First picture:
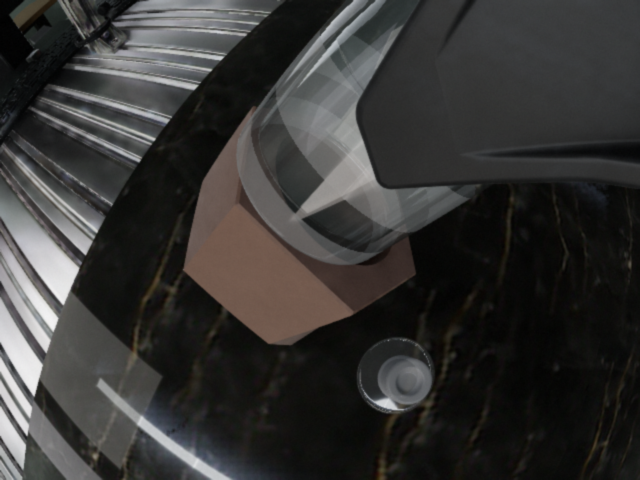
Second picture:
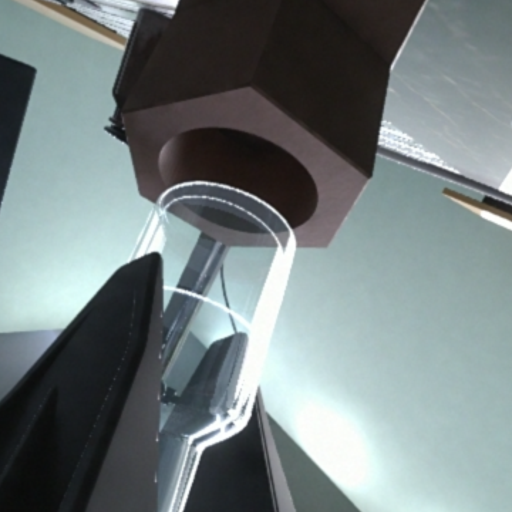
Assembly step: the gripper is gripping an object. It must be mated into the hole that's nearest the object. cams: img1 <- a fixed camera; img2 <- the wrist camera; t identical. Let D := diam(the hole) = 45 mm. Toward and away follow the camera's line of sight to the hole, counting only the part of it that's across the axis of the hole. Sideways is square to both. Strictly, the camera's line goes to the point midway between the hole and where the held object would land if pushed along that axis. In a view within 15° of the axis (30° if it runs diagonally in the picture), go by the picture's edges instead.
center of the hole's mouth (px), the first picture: [342, 192]
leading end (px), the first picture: [312, 186]
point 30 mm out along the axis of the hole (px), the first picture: [424, 130]
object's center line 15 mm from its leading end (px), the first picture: [354, 149]
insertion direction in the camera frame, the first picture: [-0.62, 0.42, 0.66]
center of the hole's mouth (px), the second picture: [235, 188]
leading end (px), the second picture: [226, 224]
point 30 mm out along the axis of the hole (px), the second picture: [202, 284]
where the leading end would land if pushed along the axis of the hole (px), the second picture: [229, 216]
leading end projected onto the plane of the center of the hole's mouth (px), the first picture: [305, 193]
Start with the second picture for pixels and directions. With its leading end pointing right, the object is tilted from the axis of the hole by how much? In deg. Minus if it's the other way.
1
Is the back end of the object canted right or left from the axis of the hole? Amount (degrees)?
left, 1°
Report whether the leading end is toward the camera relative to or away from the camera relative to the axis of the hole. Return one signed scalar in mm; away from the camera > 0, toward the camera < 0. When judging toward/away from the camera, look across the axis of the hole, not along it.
14.9
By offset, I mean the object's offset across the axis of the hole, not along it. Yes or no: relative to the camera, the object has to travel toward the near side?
Yes
